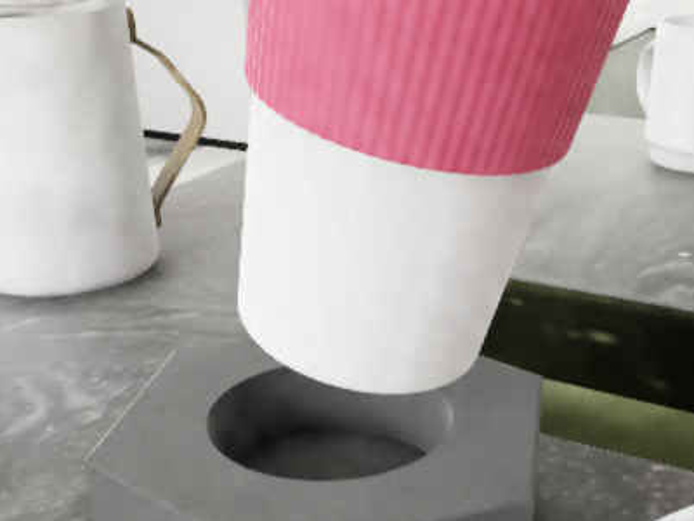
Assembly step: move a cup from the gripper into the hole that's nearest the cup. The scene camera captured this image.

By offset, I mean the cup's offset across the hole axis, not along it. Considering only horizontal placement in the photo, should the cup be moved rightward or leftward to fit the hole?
It should be moved leftward.
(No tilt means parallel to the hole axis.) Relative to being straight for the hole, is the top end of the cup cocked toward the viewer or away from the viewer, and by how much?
Toward the viewer, 8°
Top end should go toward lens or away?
away
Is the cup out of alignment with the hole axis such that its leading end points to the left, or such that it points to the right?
left
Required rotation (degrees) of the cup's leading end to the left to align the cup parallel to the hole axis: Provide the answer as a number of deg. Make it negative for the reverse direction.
-12
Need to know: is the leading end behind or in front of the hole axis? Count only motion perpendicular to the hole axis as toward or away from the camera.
in front
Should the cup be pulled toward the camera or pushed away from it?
pushed
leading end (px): x=359, y=324
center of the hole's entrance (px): x=330, y=414
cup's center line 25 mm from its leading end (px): x=377, y=244
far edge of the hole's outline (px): x=329, y=360
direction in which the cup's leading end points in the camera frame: [-0.22, 0.78, 0.58]
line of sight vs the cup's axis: 59°
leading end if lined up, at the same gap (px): x=326, y=322
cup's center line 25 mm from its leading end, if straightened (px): x=357, y=237
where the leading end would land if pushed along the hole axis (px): x=361, y=416
